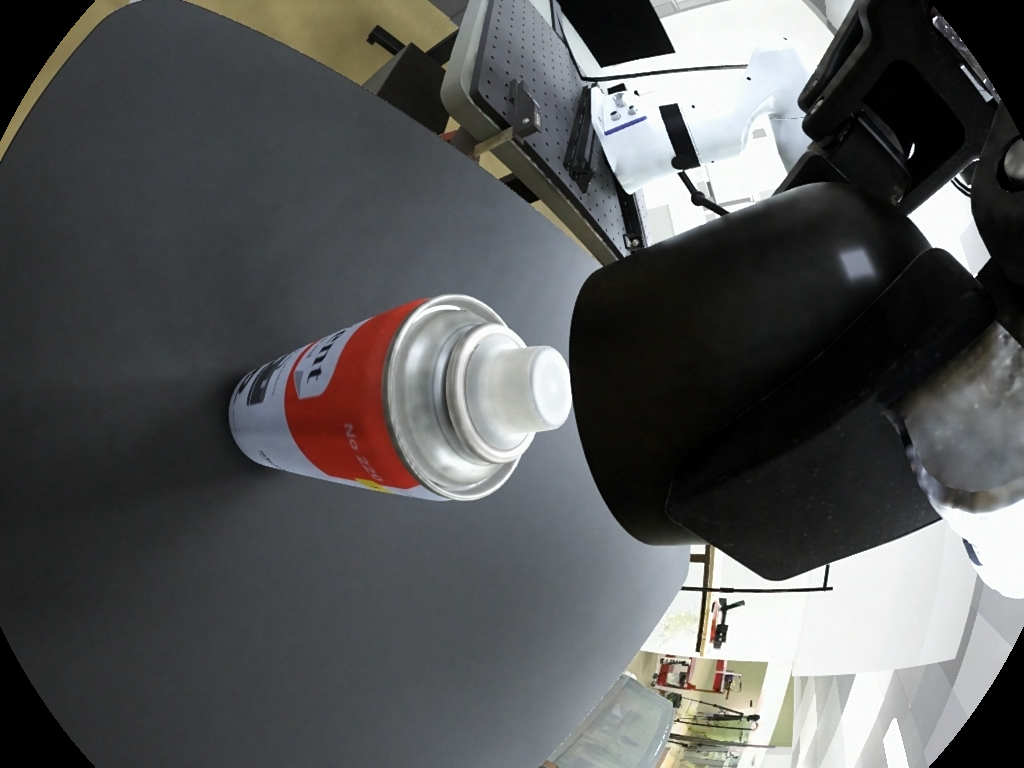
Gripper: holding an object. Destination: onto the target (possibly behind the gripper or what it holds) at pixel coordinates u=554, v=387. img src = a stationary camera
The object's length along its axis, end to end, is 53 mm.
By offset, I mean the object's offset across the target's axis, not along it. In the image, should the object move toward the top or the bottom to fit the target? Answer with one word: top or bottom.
top
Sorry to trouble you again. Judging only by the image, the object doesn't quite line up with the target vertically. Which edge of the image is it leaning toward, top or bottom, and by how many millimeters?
Bottom, 5 mm
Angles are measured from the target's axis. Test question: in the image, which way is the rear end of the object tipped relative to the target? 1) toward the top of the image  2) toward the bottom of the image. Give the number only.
1
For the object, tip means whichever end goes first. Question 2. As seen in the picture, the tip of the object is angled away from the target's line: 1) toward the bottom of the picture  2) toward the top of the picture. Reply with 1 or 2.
1
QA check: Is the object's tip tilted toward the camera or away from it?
The tip is tilted 10.0° away from the camera.
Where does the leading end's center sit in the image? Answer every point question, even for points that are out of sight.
(656, 400)
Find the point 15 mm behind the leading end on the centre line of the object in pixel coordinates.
(733, 383)
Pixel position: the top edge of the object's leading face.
(625, 269)
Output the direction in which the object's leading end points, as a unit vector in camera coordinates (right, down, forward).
[-0.68, 0.21, 0.70]
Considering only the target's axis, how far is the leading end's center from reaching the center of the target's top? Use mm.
21 mm
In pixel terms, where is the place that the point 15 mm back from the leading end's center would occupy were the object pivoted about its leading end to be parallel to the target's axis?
(736, 393)
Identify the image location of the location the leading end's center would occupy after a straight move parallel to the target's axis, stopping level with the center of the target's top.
(556, 408)
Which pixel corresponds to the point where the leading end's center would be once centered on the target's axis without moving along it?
(654, 376)
